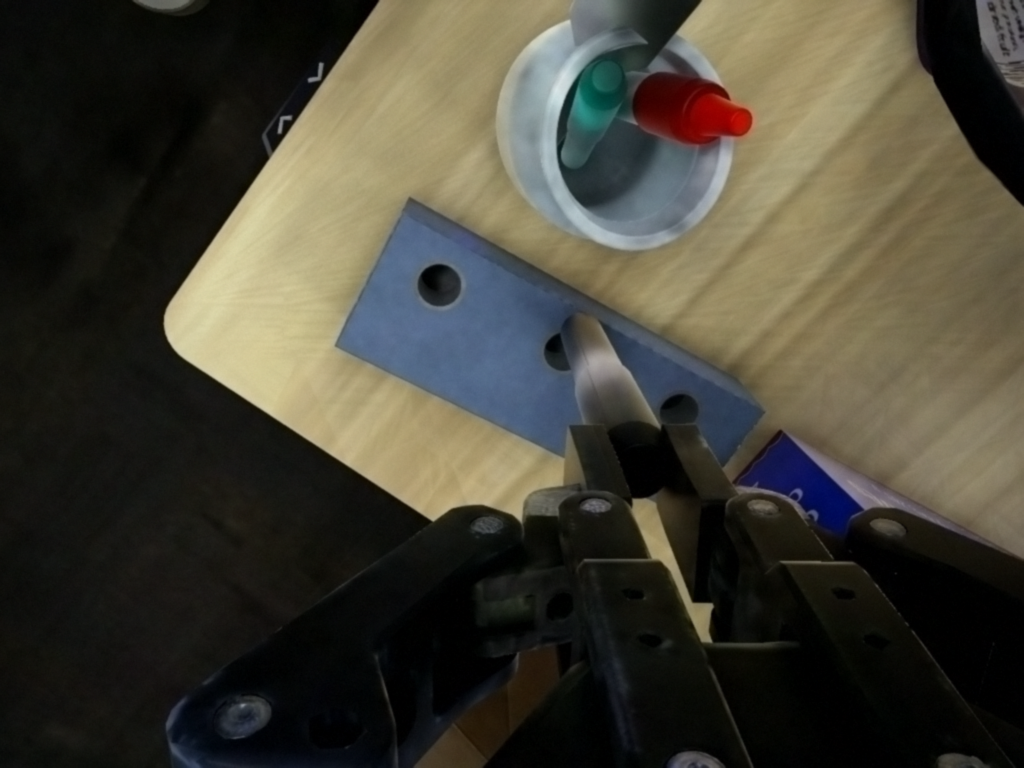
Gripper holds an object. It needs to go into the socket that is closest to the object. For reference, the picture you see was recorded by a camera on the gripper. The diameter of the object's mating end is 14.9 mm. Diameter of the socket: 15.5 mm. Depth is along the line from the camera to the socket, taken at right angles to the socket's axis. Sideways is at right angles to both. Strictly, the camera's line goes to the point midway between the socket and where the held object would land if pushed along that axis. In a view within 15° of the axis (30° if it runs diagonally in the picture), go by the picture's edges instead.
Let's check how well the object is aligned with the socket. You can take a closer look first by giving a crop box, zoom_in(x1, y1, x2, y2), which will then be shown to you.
zoom_in(520, 250, 680, 410)
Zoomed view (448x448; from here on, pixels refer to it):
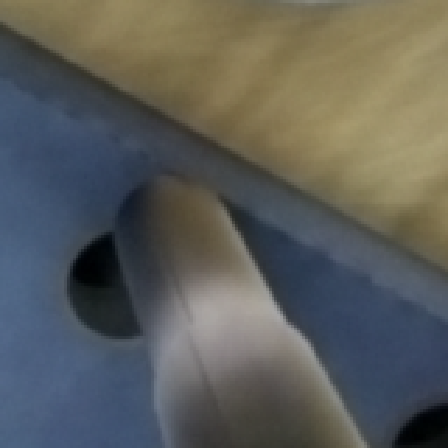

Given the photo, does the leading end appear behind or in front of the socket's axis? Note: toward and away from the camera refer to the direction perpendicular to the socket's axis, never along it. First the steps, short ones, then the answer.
Leading end at (170, 230), socket at (125, 284)
Gap along the axis ≈ 6.0 mm
Pushed straight in, it lands at (163, 215)
Its miss has a component of 50.4 px toward the viewer
Scale that way ≈ 7.02 px/mm
Offset = 50.4 / 7.02 = 7.2 mm
Answer: In front

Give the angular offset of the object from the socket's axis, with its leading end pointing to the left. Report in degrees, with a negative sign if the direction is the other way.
0

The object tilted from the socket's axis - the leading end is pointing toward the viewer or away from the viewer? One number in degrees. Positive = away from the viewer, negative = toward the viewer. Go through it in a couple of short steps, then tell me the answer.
If it were straight, the object would be seen about 21° from end-on
It's seen about 16° from end-on
Its rear end leans 21 - 16 = 5° toward the viewer, so its leading end points away from the viewer
Answer: 5

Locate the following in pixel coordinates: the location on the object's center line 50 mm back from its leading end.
(219, 346)

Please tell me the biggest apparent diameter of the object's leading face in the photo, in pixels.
117 px

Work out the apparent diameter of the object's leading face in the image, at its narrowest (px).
111 px

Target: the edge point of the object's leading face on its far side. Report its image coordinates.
(190, 281)

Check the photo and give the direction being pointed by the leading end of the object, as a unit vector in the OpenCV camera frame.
[-0.02, -0.31, 0.95]

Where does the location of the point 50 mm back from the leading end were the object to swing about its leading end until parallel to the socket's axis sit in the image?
(237, 382)

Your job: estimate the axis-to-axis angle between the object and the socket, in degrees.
5°
